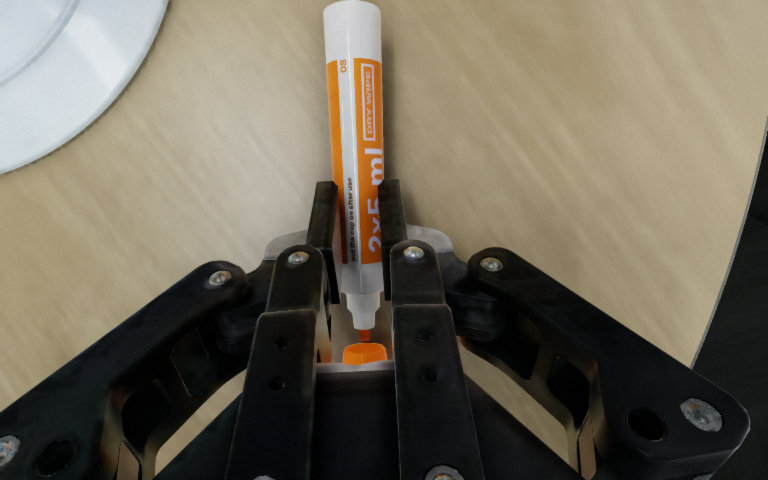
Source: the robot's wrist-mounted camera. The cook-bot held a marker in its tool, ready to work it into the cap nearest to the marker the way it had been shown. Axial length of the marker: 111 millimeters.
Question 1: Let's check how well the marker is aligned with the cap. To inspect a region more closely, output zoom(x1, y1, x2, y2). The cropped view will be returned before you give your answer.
zoom(300, 260, 420, 380)
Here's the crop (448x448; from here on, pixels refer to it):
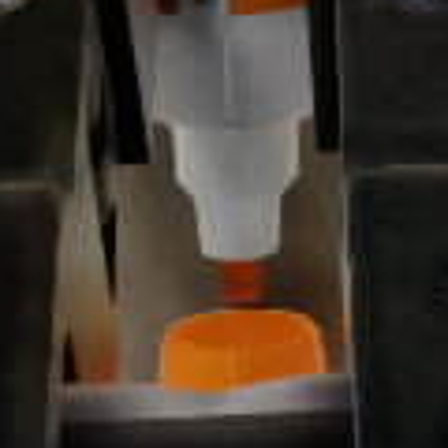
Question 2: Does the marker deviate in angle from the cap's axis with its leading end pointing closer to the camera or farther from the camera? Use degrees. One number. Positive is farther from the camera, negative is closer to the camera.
5
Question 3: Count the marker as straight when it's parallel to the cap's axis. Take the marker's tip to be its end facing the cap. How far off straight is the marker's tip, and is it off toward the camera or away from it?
5°, away from the camera
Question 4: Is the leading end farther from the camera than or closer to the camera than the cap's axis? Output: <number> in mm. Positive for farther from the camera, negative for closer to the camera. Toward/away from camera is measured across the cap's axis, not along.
-2.1
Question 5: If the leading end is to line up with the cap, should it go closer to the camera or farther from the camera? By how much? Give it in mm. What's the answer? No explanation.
Farther, 2.1 mm
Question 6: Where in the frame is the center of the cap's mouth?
(240, 329)
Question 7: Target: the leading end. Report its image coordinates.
(242, 306)
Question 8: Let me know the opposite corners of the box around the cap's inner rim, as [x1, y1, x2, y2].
[174, 311, 307, 348]
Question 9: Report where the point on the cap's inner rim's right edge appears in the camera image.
(307, 326)
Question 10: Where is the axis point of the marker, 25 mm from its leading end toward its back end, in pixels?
(232, 46)
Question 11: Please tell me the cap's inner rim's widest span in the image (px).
133 px
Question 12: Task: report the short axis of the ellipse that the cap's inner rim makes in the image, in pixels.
37 px
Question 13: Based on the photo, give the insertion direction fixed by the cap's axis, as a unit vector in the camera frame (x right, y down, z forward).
[0.03, 1.00, 0.03]
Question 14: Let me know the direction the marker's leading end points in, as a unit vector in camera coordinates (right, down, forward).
[0.03, 0.99, 0.11]
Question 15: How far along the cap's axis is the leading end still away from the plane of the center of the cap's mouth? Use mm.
2.8 mm
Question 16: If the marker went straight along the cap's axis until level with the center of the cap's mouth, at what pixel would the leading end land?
(243, 335)
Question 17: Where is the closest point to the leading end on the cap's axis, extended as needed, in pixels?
(239, 300)
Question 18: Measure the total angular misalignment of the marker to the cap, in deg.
5 degrees
